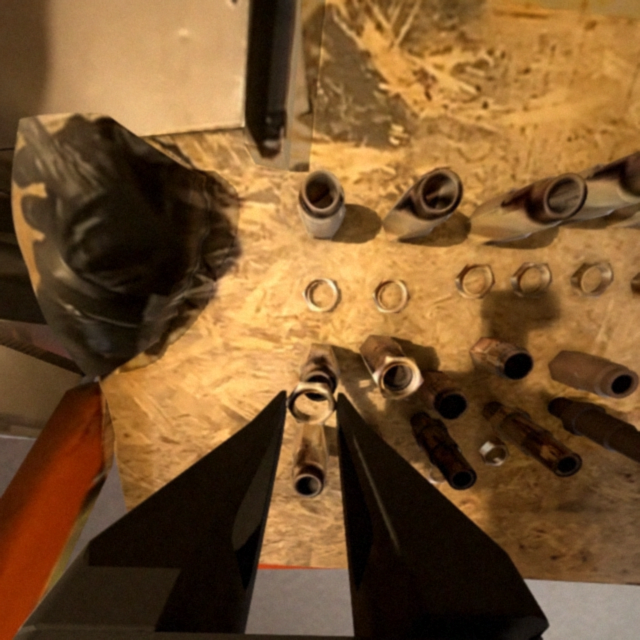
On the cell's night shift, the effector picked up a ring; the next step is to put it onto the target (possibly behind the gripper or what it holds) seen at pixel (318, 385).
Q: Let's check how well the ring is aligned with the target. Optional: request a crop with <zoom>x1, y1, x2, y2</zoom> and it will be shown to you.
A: <zoom>280, 330, 390, 440</zoom>
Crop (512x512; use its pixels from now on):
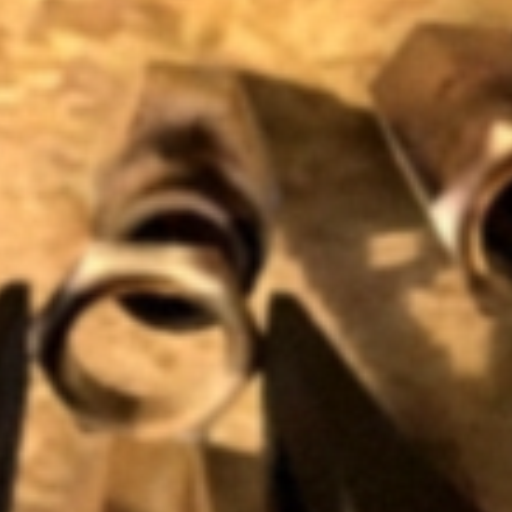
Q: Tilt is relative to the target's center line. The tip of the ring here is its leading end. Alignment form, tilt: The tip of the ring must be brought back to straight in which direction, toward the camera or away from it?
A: The tip must be brought back 7° away from the camera.
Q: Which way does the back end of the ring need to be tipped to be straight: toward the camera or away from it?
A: The back end needs to be tipped toward the camera.
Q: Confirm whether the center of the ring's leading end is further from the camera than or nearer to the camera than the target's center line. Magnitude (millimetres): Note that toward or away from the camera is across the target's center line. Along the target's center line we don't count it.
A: further, 4.7 mm
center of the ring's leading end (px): [148, 332]
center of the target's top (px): [180, 260]
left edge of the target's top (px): [98, 256]
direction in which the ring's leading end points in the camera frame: [0.00, -0.31, 0.95]
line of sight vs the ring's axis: 42°
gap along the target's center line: 8.8 mm
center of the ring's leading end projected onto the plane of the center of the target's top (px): [151, 291]
